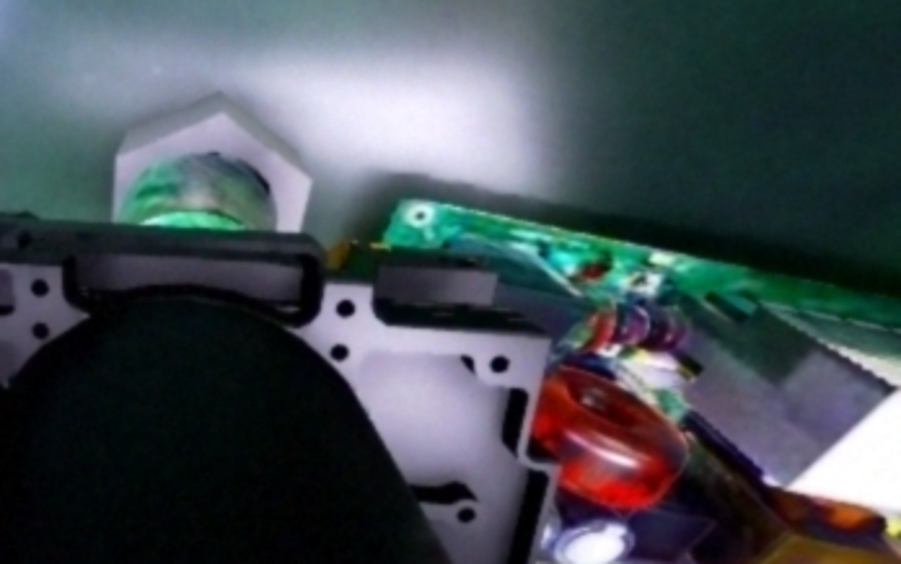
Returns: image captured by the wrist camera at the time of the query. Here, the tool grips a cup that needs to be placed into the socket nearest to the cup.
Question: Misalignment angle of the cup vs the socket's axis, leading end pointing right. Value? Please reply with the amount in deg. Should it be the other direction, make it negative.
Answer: 1
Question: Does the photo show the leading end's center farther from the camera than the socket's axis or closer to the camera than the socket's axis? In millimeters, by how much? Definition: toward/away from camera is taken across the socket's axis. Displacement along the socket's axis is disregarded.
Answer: 8.4 mm closer
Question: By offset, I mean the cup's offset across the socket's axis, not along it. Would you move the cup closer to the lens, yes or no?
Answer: No
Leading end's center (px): (195, 227)
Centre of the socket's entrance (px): (205, 221)
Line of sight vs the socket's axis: 23°
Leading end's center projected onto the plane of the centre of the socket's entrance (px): (196, 202)
